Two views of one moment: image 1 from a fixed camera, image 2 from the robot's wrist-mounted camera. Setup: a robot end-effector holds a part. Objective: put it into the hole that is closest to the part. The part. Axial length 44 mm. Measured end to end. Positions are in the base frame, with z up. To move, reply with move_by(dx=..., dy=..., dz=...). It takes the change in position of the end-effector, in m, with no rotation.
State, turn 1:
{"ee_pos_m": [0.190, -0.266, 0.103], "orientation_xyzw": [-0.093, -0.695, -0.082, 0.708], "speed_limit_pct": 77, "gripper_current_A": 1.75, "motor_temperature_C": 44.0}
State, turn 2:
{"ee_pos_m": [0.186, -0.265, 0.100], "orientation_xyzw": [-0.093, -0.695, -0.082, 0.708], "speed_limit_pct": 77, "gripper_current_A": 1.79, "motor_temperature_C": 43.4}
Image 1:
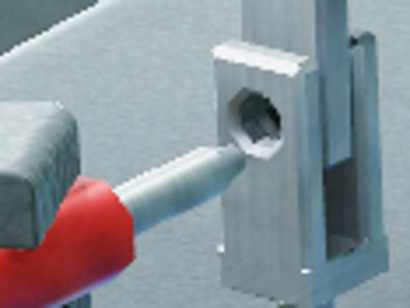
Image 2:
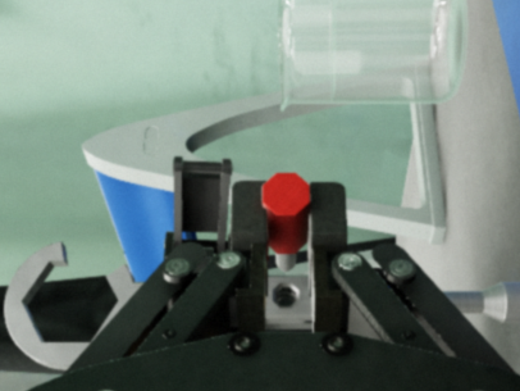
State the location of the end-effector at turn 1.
[0.190, -0.266, 0.103]
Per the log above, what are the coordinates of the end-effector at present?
[0.186, -0.265, 0.100]
